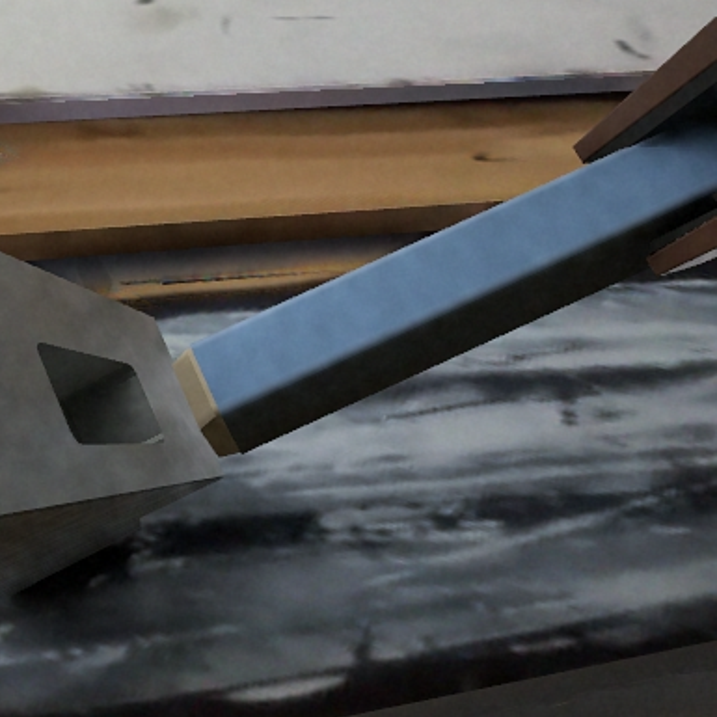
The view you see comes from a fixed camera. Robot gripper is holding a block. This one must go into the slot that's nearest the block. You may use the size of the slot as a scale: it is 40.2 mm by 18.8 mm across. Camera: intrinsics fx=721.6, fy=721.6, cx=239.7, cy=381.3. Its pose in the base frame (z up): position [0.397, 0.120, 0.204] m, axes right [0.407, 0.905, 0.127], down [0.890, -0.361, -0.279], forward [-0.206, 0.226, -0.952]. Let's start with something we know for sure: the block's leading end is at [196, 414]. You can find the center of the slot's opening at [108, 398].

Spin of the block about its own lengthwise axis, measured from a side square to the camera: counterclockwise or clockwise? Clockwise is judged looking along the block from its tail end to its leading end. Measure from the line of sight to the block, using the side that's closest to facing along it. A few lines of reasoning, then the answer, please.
Across its leading end, its midline runs from [183, 383] to [210, 445]
Square to the camera, that would run from [182, 381] to [211, 446]
So it's rolled about 18° clockwise
Answer: Clockwise
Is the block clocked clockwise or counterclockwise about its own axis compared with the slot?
Clockwise
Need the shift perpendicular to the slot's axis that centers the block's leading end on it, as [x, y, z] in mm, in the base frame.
[-5.4, -10.3, 21.9]
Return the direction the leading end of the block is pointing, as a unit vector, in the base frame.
[0.00, -0.98, -0.20]
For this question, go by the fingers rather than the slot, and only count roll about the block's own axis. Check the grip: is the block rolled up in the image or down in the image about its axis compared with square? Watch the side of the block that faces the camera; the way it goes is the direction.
Up
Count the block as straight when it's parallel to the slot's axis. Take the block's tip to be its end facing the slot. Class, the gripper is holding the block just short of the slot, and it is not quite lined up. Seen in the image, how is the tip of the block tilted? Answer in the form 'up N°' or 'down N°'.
up 3°
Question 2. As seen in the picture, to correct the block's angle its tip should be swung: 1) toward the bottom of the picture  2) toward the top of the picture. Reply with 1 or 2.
1
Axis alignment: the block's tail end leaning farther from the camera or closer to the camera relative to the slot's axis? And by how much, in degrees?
Farther, 13 degrees
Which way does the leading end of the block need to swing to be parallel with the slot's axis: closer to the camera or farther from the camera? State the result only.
Farther
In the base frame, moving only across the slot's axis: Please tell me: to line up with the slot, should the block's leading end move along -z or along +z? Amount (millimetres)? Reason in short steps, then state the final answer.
Move down in the image ≈ -10.9 mm, along [0.97, 0.10, -0.21]
Move farther from the camera ≈ -22.3 mm, along [-0.23, 0.41, -0.88]
z: -10.9 × -0.21 + -22.3 × -0.88 = 21.9 mm
Answer: +z, 21.9 mm
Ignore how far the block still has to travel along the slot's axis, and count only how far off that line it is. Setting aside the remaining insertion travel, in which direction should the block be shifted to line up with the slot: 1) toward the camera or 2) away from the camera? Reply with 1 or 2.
1
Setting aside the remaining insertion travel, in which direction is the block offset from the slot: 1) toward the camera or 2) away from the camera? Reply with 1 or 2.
2
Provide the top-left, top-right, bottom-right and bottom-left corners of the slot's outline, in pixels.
[33, 340], [132, 364], [166, 443], [76, 444]
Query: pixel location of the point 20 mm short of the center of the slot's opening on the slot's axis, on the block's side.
[200, 350]
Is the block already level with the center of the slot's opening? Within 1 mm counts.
No
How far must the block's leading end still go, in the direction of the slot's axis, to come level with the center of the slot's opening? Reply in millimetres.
7.5 mm
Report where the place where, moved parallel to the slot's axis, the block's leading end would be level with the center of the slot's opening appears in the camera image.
[167, 429]
